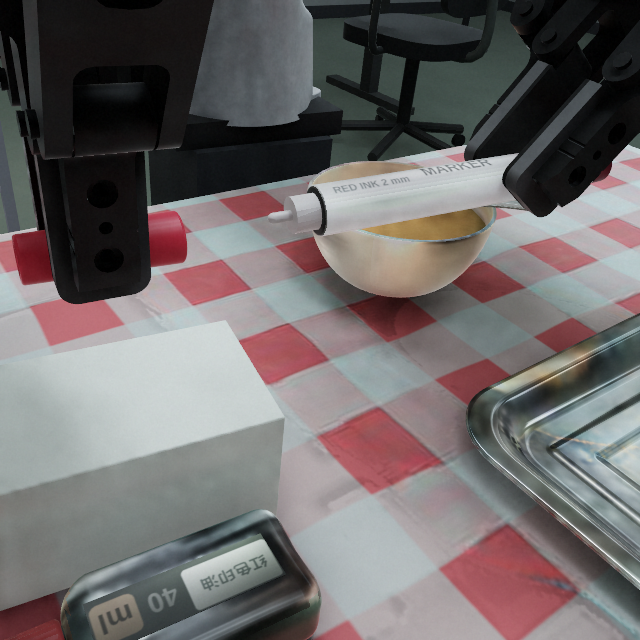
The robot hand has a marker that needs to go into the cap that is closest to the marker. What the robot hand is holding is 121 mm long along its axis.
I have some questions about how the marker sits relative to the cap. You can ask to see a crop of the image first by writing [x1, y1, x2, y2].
[110, 120, 410, 420]
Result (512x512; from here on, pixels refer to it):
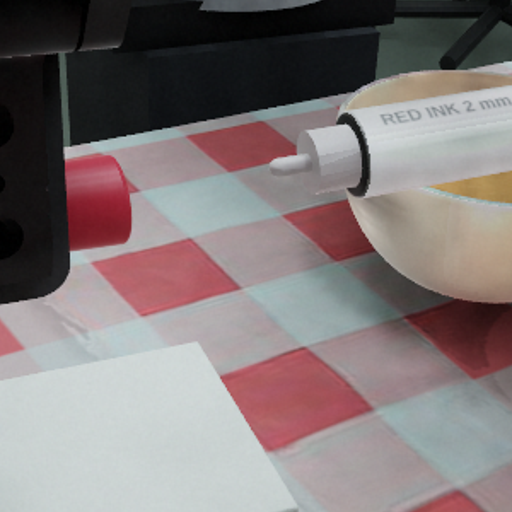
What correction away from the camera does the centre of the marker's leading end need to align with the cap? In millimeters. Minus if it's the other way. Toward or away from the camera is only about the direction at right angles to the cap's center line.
3.4
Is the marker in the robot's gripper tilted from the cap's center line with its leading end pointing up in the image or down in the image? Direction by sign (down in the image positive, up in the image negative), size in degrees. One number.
1.5
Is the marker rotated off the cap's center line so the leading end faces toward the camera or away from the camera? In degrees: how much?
away, 4.5°
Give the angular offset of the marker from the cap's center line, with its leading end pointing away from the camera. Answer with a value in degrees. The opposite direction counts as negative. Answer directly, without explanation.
4.5
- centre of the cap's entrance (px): x=118, y=199
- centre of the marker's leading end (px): x=269, y=169
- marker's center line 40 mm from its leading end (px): x=483, y=133
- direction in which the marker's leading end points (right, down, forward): [-0.91, 0.21, -0.35]
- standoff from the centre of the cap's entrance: 24.5 mm
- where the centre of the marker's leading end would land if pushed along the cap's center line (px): x=123, y=190
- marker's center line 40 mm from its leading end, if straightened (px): x=475, y=140
